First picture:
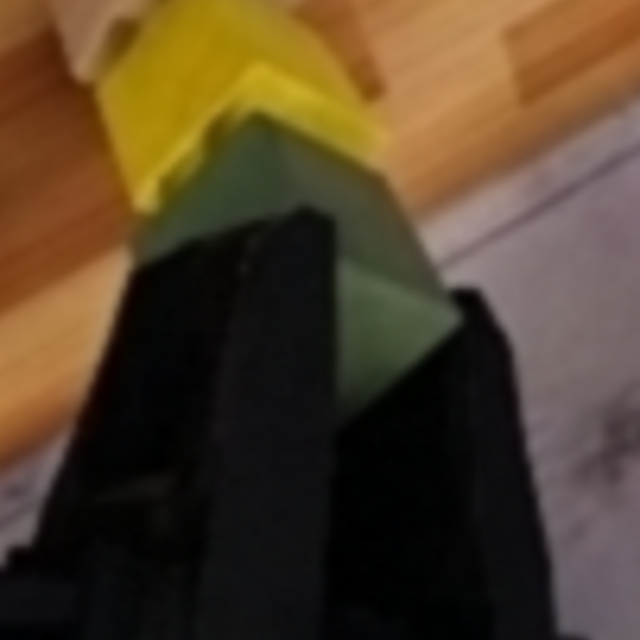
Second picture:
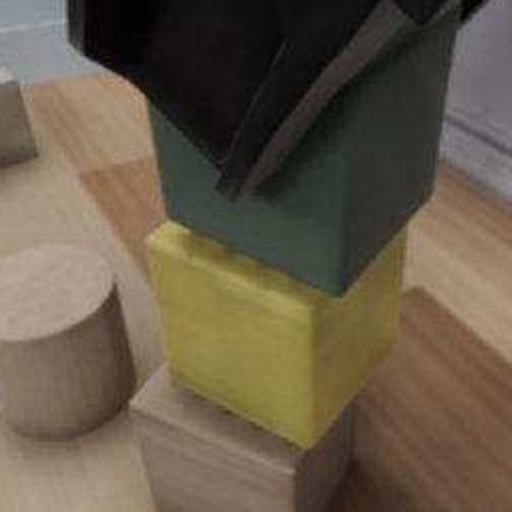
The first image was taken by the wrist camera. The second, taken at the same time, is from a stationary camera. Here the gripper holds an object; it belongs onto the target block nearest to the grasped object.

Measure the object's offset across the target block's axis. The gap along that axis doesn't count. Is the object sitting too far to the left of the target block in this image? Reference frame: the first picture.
Yes

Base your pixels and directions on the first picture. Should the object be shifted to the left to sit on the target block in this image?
No

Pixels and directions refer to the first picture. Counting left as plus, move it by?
-3.3 mm

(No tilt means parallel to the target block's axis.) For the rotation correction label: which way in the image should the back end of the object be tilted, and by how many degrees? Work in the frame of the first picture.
Right, 4.7°

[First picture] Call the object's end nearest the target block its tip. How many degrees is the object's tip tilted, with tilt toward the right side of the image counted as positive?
4.7°

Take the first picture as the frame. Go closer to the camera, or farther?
Closer.
